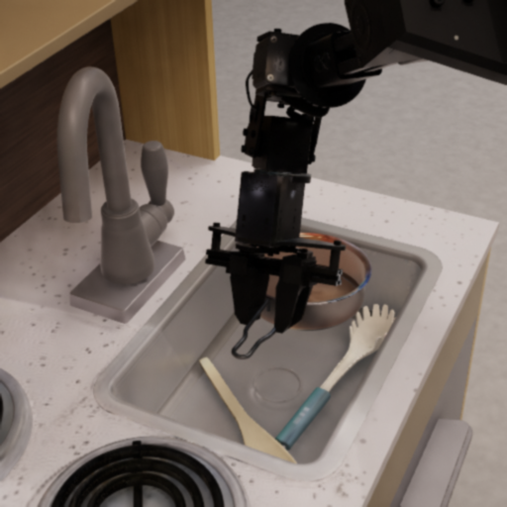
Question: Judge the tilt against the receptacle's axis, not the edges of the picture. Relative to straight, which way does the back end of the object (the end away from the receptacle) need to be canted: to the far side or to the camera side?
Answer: Camera side
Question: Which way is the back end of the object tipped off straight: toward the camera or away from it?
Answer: The back end is tipped away from the camera.
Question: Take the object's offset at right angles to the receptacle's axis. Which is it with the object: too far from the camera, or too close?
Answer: Too far from the camera, 11 mm.
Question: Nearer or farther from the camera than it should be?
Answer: farther
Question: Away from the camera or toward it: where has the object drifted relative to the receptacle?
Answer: Away from it
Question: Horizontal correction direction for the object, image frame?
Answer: left
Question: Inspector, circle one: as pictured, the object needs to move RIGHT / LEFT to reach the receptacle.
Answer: Left
